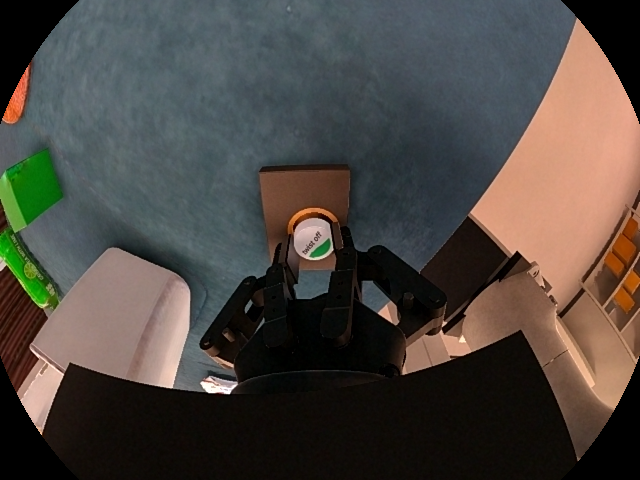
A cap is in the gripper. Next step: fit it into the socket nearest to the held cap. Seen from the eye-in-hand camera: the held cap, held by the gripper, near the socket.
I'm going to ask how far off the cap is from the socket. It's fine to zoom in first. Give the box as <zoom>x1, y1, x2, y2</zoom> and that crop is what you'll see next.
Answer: <zoom>260, 180, 360, 280</zoom>
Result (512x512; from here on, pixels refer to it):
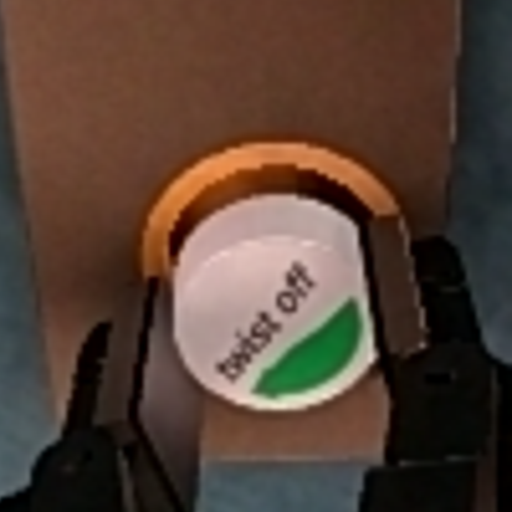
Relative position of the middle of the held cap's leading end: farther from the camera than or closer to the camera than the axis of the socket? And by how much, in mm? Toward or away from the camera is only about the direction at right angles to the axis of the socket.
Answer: 2 mm farther
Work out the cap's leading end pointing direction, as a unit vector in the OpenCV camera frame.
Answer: [-0.03, -0.56, 0.83]
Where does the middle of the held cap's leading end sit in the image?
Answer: [277, 285]
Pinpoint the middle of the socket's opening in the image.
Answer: [275, 263]
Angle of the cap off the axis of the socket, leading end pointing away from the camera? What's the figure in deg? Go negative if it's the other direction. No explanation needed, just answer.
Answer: 0
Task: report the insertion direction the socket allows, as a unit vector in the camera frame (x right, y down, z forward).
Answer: [-0.04, -0.56, 0.83]
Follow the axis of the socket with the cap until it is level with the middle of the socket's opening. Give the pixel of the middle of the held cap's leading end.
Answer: [276, 274]
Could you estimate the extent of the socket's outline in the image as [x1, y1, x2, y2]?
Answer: [165, 165, 385, 353]
